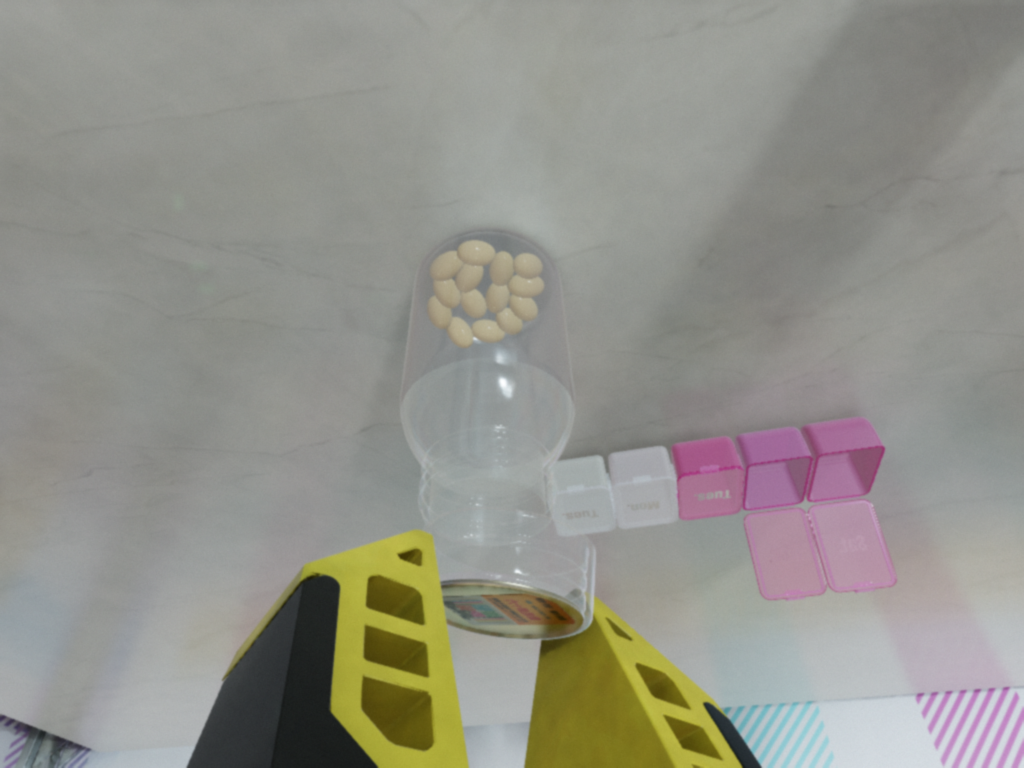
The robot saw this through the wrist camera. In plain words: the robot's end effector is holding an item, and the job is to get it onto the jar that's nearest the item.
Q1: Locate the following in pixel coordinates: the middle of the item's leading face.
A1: (508, 545)

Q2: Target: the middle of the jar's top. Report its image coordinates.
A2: (487, 514)

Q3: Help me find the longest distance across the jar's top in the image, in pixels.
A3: 133

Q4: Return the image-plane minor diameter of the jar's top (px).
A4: 69

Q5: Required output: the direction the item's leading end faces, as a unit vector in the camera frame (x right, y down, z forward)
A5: [0.12, -0.80, 0.59]

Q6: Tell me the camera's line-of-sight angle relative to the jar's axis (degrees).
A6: 59

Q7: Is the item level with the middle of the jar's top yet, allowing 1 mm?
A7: No

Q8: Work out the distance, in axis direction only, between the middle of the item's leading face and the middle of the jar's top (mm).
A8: 14.9

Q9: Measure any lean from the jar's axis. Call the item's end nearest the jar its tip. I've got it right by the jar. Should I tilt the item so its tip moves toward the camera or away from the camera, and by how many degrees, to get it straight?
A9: Tip away from the camera, 6°

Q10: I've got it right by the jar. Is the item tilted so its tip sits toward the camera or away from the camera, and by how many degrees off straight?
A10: Tip toward the camera, 6°

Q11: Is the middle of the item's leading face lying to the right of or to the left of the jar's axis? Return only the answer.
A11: Right

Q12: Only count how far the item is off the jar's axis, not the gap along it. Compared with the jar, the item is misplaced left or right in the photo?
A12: Right

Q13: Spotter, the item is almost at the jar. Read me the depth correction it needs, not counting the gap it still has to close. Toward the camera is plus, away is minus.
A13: -11.5 mm

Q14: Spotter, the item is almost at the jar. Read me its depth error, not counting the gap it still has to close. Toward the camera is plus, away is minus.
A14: +11.5 mm

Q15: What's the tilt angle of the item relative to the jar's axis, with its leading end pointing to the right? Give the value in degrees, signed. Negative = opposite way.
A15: 8
